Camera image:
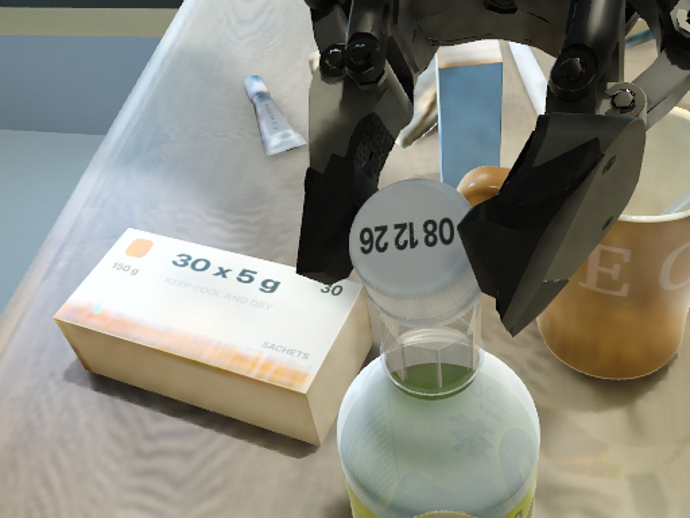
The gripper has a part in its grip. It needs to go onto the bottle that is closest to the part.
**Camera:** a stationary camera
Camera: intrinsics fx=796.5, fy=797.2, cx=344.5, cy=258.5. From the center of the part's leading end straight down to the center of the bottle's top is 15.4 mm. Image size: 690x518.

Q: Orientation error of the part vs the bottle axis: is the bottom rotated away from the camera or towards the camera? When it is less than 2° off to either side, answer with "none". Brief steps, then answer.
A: Bottom at (426,268)
20 mm back along its center line: (412,237)
If it were straight, that would be at (422,209)
The difference has a component of 22.2 px towards the camera
At about 2.98 px/mm, that's 22.2 / 2.98 = 7.4 mm
Its rear end leans asin(7.4 / 20) = 22° that way, so its bottom points away from the camera
Final answer: Away
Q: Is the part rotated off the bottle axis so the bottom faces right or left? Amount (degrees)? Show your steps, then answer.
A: Bottom at (426,268)
20 mm back along its center line: (412,237)
If it were straight, that would be at (422,209)
The difference has a component of 11.9 px left
At about 4.36 px/mm, that's 11.9 / 4.36 = 2.7 mm
Its rear end leans asin(2.7 / 20) = 8° that way, so its bottom points right
Final answer: 8° right
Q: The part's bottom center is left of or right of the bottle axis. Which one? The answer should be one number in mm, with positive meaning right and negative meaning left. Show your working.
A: Bottom at (426,268), bottle at (430,310)
Gap along the axis ≈ 15.4 mm
Pushed straight on, it lands at (429,308)
Its miss has a component of 0.9 px left
Scale that way ≈ 3.81 px/mm
Offset = 0.9 / 3.81 = 0.2 mm
Final answer: -0.2
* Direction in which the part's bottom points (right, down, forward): [0.25, 0.36, 0.90]
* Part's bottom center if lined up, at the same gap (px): (427,269)
